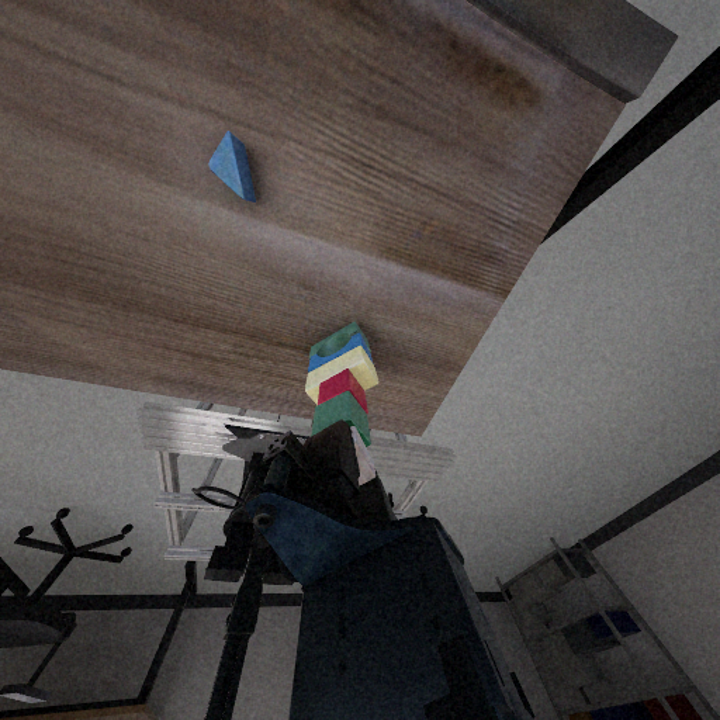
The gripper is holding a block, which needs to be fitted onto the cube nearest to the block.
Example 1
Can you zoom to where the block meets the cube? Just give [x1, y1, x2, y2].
[250, 370, 400, 520]
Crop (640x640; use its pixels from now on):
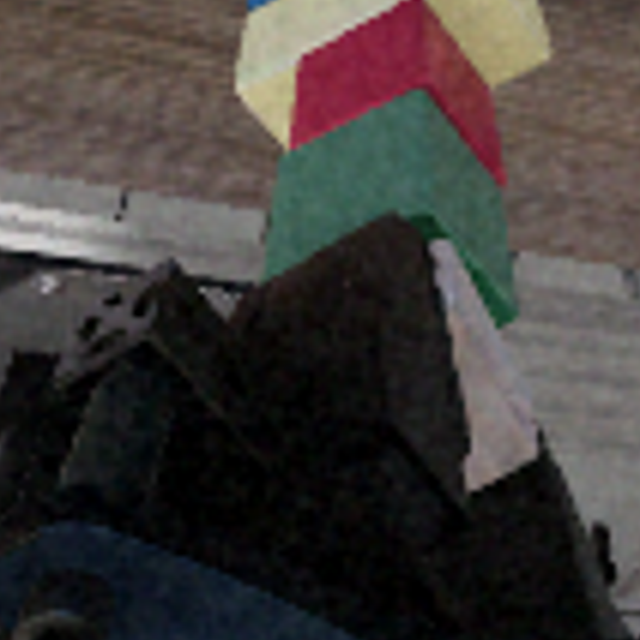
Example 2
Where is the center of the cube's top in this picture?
[393, 305]
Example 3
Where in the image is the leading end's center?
[393, 353]
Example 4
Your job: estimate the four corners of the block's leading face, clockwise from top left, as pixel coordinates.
[249, 320], [447, 232], [529, 385], [342, 467]
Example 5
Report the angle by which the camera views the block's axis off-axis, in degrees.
38 degrees
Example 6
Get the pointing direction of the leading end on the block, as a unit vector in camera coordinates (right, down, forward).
[-0.10, -0.28, 0.95]
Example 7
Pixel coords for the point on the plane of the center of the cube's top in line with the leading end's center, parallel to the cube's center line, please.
[392, 306]
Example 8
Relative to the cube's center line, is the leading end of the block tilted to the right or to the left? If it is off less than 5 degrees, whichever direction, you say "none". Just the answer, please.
none
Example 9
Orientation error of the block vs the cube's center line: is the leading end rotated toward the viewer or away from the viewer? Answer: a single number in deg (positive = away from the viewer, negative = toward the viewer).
14
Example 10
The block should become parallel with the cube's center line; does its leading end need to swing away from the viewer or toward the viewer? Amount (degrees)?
Toward, 14 degrees
